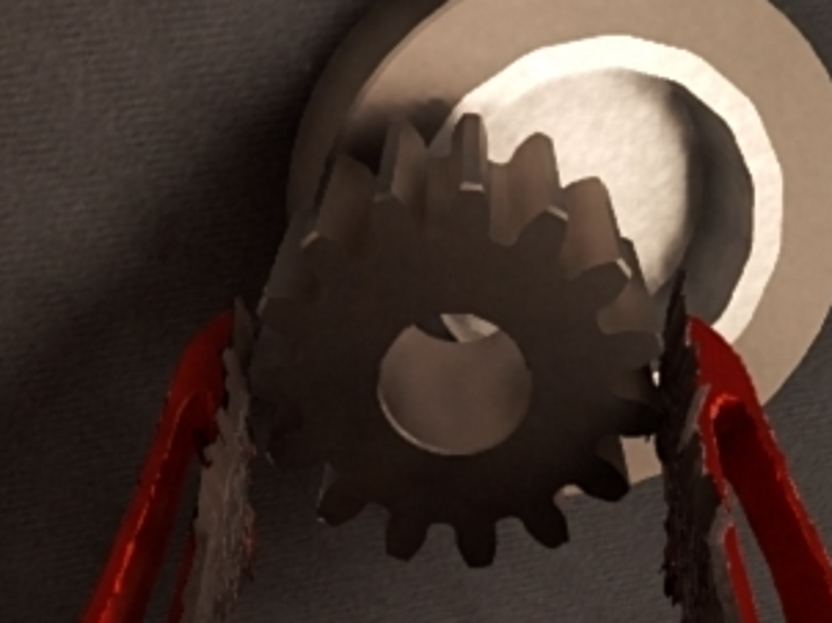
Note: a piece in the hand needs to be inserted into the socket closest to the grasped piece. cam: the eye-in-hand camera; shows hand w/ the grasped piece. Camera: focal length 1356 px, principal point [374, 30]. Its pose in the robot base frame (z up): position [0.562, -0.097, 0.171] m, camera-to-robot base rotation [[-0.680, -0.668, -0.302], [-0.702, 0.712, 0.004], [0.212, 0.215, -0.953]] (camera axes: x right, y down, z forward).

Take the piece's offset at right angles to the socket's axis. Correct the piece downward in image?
No
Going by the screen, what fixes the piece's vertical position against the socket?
Bring it higher
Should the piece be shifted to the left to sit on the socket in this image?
No
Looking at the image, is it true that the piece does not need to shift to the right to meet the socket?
No
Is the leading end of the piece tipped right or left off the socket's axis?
Right
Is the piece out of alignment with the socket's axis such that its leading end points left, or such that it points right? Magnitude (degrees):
Right, 16.3 deg
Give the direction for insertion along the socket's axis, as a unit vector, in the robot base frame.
[0.00, 0.00, -1.00]
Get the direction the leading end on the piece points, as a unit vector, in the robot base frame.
[-0.20, -0.20, -0.96]
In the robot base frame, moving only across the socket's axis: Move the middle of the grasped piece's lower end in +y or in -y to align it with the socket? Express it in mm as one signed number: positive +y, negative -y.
-15.6
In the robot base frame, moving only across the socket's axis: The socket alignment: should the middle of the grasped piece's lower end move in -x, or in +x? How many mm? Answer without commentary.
-x, 12.8 mm
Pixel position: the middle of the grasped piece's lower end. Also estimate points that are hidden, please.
[457, 282]
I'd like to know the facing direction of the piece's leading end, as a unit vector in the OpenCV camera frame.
[0.07, -0.22, 0.97]
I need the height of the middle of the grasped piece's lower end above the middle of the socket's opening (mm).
6.8 mm
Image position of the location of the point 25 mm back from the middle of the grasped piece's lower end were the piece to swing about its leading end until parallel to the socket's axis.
[523, 379]
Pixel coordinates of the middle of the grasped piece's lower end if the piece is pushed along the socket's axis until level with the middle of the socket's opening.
[442, 261]
